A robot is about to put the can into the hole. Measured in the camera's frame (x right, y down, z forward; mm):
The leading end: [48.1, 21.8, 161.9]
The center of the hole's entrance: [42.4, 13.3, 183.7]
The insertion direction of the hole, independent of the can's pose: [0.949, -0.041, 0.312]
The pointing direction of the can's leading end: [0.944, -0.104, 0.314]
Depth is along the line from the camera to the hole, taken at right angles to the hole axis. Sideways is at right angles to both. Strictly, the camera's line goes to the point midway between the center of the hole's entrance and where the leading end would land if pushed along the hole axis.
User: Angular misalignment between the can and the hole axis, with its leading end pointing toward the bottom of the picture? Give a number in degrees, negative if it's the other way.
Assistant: -4
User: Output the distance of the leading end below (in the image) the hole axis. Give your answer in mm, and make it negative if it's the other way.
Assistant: 11.5
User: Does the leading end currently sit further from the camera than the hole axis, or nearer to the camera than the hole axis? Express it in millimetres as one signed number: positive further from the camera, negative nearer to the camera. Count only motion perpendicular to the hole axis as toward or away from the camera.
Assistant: -21.1
